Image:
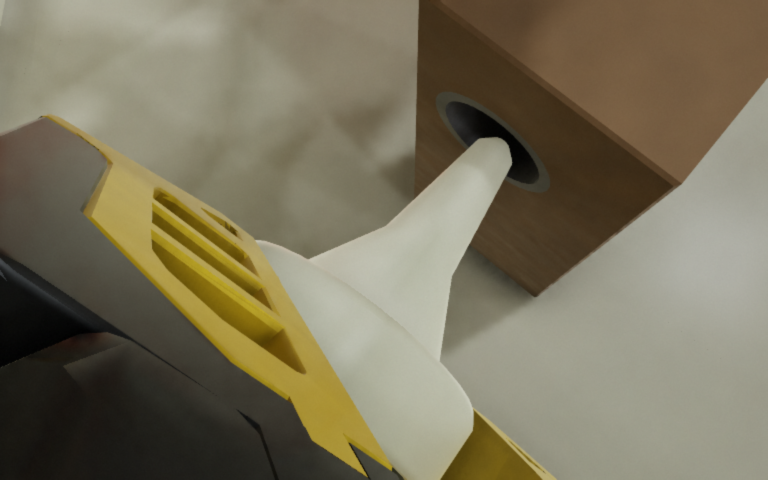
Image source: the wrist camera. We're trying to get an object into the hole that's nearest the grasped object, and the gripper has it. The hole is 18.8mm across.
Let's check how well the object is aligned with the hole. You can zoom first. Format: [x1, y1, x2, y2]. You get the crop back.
[240, 30, 610, 400]
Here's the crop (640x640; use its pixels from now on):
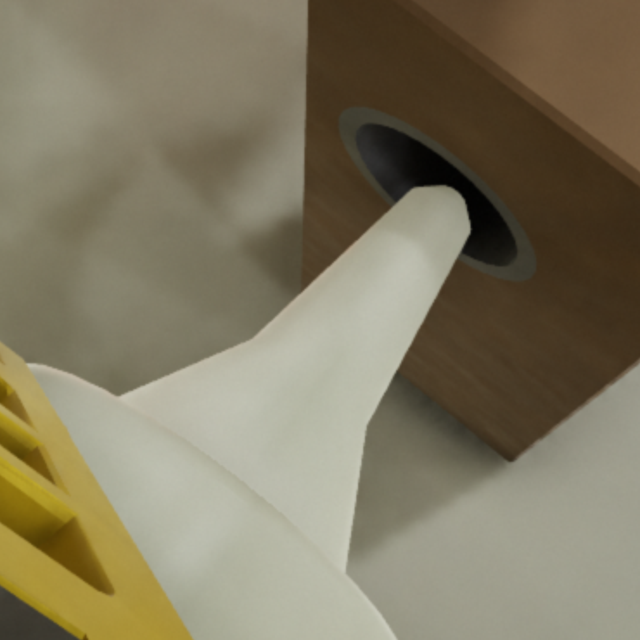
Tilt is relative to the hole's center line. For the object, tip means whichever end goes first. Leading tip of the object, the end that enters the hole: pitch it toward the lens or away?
Toward the lens
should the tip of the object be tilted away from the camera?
no
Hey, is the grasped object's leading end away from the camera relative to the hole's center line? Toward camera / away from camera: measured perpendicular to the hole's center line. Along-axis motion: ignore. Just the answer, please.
no
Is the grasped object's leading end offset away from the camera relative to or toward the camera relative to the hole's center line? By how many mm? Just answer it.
4.7 mm toward
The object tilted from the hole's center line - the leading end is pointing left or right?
left
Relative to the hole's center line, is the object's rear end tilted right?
yes
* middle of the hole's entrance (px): [434, 196]
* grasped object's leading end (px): [451, 197]
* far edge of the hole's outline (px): [414, 220]
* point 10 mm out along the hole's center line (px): [365, 277]
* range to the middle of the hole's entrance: 12.2 cm
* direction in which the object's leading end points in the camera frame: [0.59, -0.74, 0.32]
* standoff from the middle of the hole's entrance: 0.7 mm
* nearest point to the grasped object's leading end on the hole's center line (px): [430, 202]
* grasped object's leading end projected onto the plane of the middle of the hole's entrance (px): [455, 192]
